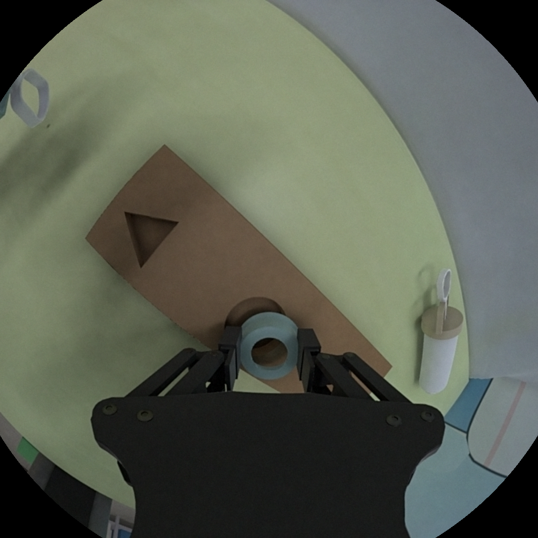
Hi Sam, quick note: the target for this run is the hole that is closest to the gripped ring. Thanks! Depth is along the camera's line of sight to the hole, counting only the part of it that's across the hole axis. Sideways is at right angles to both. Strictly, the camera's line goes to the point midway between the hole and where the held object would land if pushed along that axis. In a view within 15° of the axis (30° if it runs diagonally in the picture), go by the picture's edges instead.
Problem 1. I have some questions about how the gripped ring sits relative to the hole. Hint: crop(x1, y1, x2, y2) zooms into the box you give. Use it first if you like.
crop(200, 270, 320, 390)
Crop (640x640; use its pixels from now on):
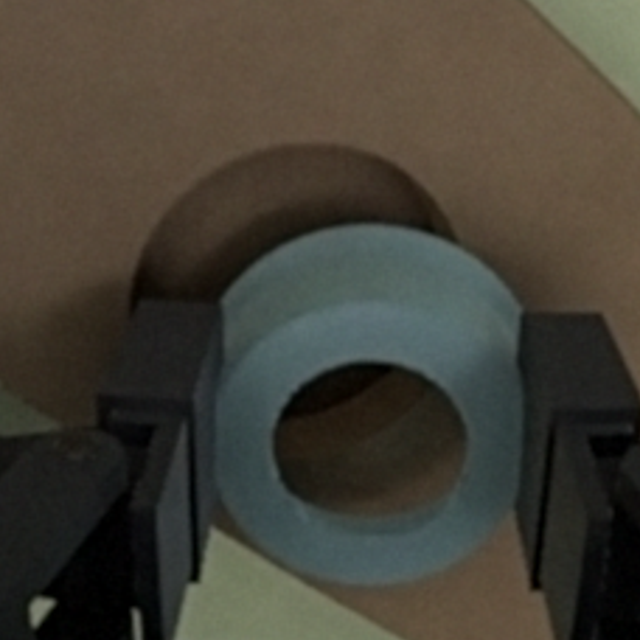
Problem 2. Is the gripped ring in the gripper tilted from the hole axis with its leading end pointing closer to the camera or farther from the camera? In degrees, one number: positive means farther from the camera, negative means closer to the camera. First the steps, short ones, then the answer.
Leading end at (368, 389)
10 mm back along its center line: (369, 427)
If it were straight, that would be at (396, 433)
The difference has a component of 16.8 px closer to the camera
At about 8.68 px/mm, that's 16.8 / 8.68 = 1.9 mm
Its rear end leans asin(1.9 / 10) = 11° that way, so its leading end points farther from the camera
Answer: 11
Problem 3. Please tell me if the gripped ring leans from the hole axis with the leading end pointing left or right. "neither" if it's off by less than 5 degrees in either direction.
Right
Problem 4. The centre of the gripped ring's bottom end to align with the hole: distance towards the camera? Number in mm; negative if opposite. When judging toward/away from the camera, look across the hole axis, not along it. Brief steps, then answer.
Leading end at (368, 389), hole at (301, 308)
Gap along the axis ≈ 6.4 mm
Pushed straight in, it lands at (352, 364)
Its miss has a component of 73.8 px farther from the camera
Scale that way ≈ 8.26 px/mm
Offset = 73.8 / 8.26 = 8.9 mm
Answer: 8.9
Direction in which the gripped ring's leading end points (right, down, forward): [-0.01, -0.04, 1.00]
